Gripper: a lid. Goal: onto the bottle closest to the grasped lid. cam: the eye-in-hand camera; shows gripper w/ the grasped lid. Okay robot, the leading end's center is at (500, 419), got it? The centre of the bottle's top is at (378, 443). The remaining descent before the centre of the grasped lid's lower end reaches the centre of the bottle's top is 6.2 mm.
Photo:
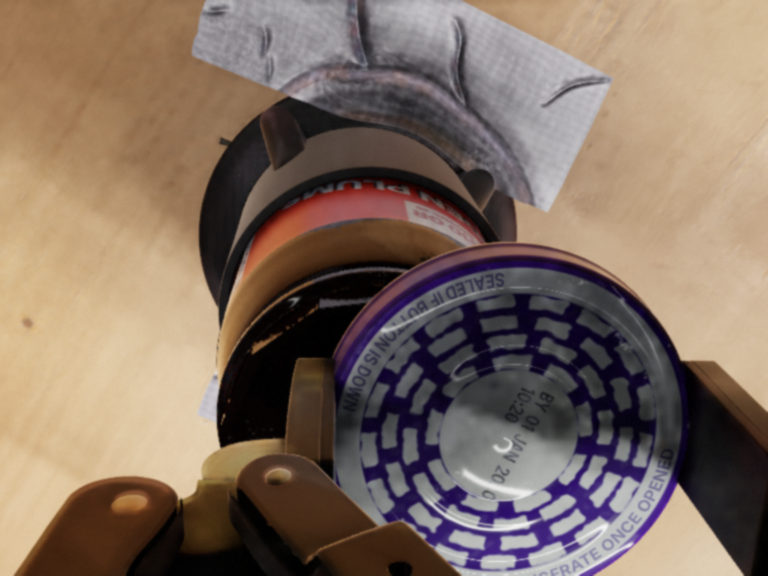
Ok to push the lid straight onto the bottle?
No. Swing the lid's tail end 2.0° left and 4.8° away from the camera, pivoting on its leading end. Move the lid 24 mm left and 4 mm away from the camera. Then push it straight on.
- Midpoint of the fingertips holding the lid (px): (495, 394)
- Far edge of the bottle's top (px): (407, 570)
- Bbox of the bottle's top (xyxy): [223, 300, 529, 571]
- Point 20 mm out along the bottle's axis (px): (382, 502)
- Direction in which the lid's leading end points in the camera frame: [-0.06, -0.25, 0.97]
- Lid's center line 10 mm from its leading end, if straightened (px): (510, 446)
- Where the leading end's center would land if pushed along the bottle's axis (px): (495, 403)
